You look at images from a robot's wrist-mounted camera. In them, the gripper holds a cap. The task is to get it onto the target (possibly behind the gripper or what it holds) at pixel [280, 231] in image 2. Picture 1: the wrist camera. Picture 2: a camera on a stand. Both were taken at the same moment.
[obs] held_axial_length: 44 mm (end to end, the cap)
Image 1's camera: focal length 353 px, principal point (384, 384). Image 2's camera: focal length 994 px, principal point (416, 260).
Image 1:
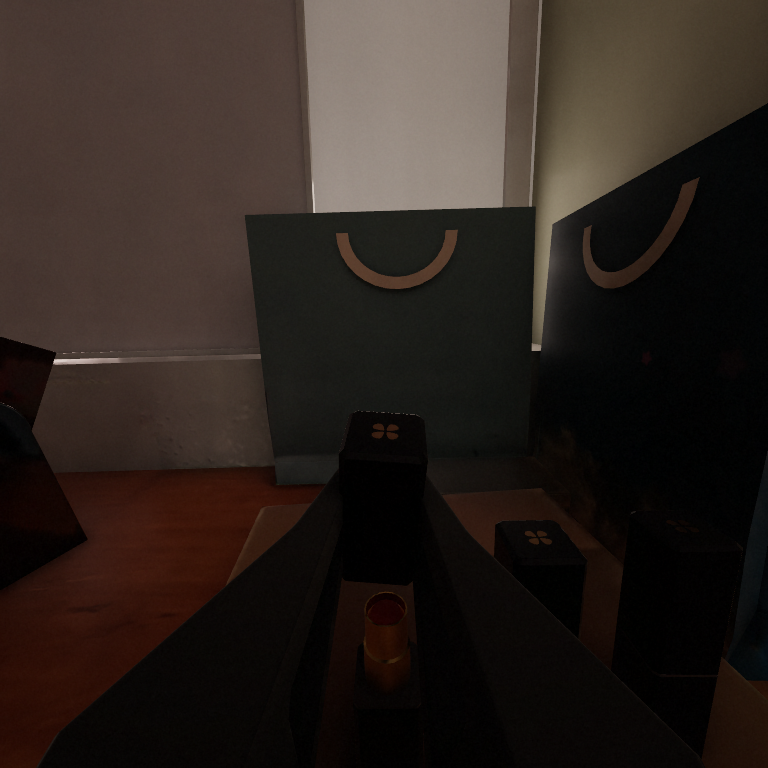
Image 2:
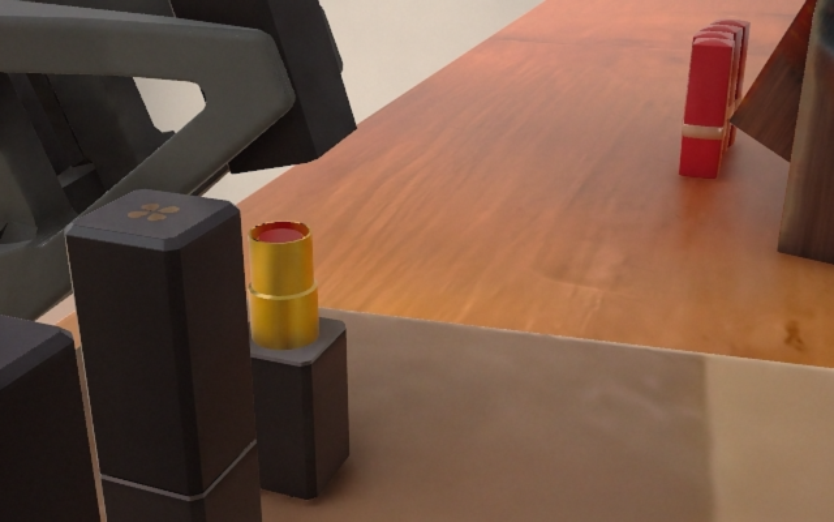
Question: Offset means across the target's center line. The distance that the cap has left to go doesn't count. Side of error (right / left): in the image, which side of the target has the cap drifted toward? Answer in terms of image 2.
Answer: Right
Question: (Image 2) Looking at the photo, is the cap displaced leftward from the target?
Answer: No
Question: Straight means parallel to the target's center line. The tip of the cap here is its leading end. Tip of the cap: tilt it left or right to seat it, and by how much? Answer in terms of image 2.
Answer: Left by 15°
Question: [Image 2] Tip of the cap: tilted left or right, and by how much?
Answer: Right by 15°
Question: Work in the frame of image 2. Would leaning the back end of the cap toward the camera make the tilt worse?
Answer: No
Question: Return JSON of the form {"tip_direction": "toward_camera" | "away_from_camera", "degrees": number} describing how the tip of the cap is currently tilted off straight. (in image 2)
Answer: {"tip_direction": "toward_camera", "degrees": 3}
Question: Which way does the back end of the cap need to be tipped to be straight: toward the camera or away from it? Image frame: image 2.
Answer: The back end needs to be tipped toward the camera.
